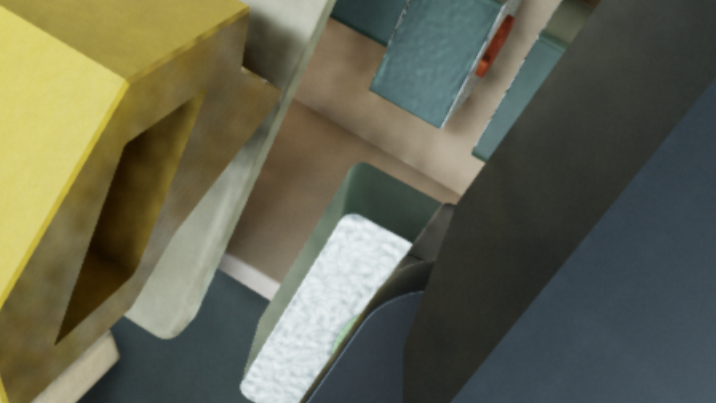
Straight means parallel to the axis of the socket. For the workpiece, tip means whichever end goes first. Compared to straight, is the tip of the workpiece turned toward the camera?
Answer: Yes

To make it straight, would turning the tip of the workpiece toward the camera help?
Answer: No

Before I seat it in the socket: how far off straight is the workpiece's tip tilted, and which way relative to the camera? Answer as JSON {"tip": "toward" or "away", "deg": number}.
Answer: {"tip": "toward", "deg": 13}

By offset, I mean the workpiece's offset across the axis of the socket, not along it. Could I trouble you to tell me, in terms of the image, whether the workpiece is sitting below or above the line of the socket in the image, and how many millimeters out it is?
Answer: Above, 6.1 mm

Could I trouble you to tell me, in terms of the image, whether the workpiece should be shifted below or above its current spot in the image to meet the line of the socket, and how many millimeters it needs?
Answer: Below, 6.1 mm

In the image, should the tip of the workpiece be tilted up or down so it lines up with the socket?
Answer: up

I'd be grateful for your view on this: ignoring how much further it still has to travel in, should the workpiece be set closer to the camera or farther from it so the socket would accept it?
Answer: closer

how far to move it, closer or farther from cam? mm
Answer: closer, 5.0 mm
